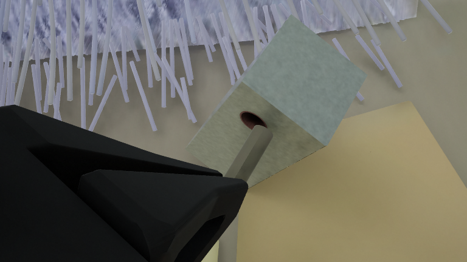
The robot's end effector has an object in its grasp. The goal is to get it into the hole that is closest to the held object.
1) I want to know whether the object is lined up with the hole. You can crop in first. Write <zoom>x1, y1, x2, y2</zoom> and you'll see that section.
<zoom>210, 70, 330, 190</zoom>
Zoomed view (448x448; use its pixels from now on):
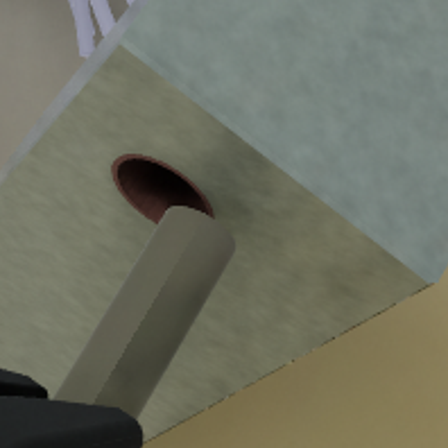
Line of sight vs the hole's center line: 61.5°
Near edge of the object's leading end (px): [211, 215]
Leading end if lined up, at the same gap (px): [147, 217]
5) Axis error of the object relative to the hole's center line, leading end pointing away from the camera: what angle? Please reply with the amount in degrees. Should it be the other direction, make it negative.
-6.5
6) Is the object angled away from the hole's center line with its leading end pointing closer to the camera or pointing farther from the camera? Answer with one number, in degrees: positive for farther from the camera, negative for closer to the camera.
-6.5
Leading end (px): [202, 228]
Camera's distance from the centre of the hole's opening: 17.5 cm
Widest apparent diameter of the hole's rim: 105 px
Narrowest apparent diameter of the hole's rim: 50 px
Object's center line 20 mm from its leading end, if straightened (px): [99, 383]
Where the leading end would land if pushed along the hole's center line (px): [217, 205]
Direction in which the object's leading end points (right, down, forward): [0.50, -0.80, 0.34]
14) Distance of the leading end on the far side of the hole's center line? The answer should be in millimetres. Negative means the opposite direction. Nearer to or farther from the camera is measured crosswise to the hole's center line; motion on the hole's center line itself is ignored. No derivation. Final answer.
-5
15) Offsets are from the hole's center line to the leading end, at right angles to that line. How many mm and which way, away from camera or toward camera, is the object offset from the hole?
5 mm toward the camera.
